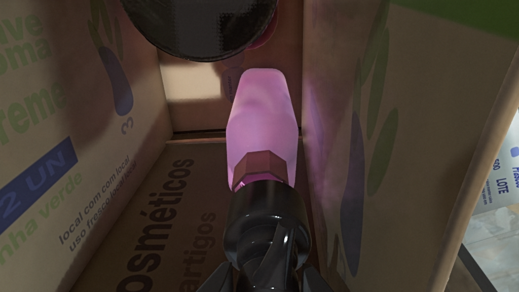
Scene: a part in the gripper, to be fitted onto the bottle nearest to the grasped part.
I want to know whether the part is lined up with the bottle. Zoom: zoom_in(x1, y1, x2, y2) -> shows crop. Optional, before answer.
zoom_in(170, 102, 360, 292)
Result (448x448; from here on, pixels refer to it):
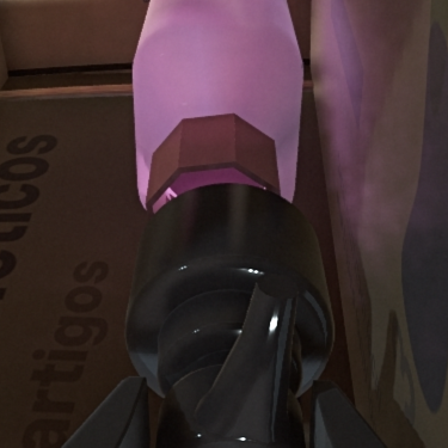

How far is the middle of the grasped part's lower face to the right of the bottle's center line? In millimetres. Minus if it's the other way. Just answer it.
2.5

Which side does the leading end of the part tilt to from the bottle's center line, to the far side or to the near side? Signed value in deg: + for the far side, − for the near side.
4

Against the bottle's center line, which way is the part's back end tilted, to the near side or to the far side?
Near side

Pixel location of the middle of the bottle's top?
[215, 220]

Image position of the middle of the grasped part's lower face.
[228, 261]

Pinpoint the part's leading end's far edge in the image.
[228, 331]

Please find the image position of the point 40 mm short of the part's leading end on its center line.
[230, 432]

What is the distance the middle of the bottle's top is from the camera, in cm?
15.7 cm

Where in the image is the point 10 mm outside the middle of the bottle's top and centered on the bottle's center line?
[215, 252]

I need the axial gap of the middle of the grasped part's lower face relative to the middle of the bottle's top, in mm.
12.0 mm

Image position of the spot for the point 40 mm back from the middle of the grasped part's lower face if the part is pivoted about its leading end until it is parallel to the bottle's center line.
[231, 444]

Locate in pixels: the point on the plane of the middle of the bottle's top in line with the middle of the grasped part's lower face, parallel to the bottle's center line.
[227, 222]

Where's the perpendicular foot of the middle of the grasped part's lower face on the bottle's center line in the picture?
[215, 259]
